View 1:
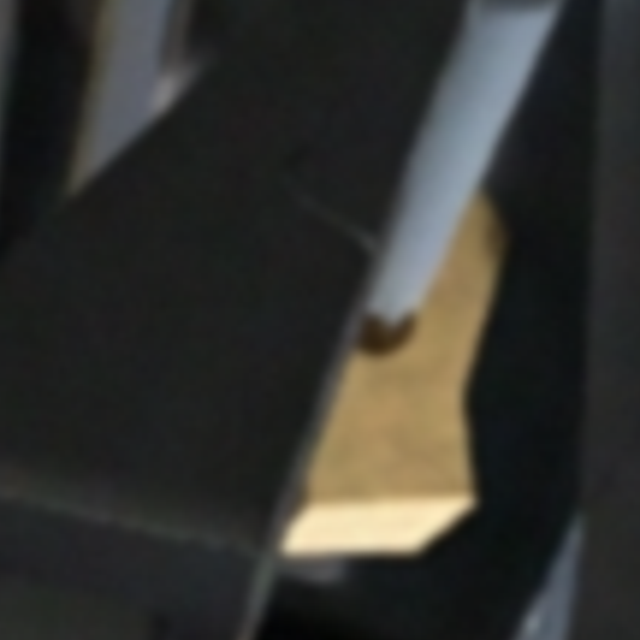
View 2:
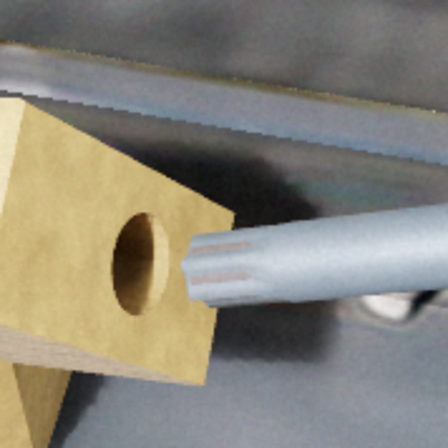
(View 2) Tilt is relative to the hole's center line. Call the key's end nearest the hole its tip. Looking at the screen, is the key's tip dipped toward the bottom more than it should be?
Yes
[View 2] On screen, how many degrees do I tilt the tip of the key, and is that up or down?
9°, up
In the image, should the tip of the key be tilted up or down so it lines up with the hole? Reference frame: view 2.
up
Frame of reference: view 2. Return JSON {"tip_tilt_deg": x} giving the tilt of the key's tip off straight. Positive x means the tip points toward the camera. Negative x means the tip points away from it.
{"tip_tilt_deg": -2}
